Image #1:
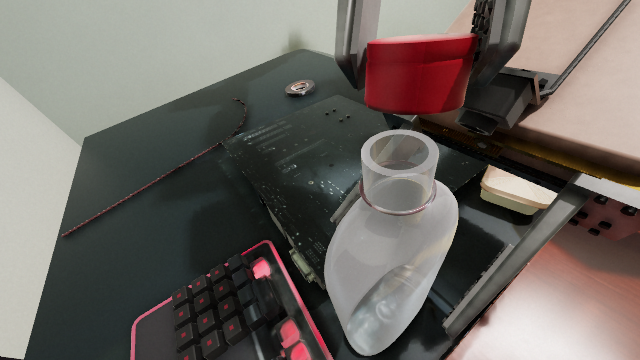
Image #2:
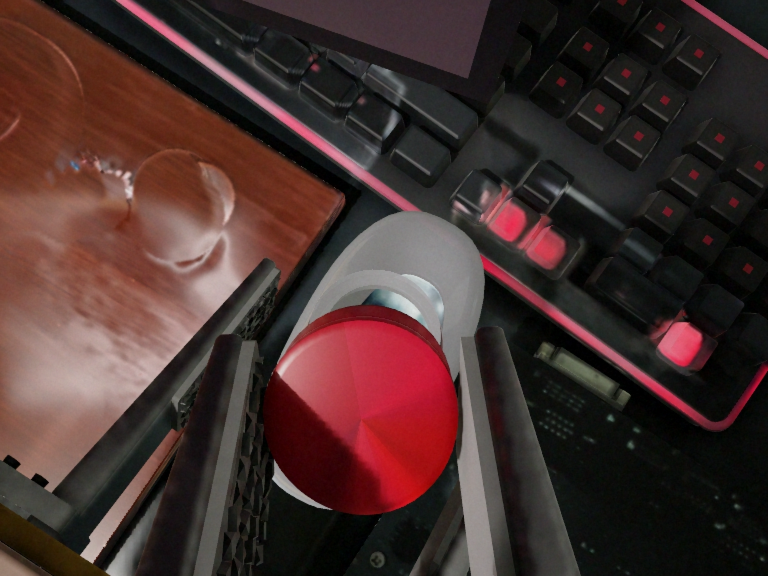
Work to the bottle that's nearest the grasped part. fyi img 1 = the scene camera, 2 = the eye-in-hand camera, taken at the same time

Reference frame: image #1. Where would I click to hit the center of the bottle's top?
(398, 150)
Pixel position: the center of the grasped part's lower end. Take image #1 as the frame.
(410, 100)
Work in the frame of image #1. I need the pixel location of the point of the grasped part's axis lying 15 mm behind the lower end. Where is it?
(417, 48)
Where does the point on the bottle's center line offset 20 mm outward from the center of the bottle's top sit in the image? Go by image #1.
(401, 94)
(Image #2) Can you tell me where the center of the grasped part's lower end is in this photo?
(365, 393)
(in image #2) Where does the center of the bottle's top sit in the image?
(374, 334)
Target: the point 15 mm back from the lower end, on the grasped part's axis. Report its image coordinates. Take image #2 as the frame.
(362, 414)
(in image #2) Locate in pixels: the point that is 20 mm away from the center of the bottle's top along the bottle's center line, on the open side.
(375, 323)
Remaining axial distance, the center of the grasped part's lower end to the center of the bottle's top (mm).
12.2 mm
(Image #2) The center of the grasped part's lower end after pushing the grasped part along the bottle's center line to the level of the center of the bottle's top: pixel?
(365, 394)
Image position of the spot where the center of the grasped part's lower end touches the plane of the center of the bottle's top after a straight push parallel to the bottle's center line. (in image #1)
(407, 131)
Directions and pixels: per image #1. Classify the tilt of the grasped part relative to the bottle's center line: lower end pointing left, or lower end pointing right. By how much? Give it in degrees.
Left, 3°
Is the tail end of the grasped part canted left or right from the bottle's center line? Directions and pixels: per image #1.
Right
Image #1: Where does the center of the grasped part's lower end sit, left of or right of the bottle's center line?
Right
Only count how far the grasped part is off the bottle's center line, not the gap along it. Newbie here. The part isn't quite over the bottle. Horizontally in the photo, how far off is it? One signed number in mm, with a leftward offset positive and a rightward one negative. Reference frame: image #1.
-2.6 mm
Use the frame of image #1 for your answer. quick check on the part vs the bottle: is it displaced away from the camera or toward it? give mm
away from the camera, 11.0 mm
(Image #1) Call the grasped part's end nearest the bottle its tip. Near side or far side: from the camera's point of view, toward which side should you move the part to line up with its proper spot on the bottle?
Near side
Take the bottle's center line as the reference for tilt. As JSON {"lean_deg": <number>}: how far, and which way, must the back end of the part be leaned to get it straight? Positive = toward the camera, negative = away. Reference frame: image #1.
{"lean_deg": 13}
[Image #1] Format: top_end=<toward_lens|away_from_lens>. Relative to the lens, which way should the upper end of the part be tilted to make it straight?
top_end=toward_lens
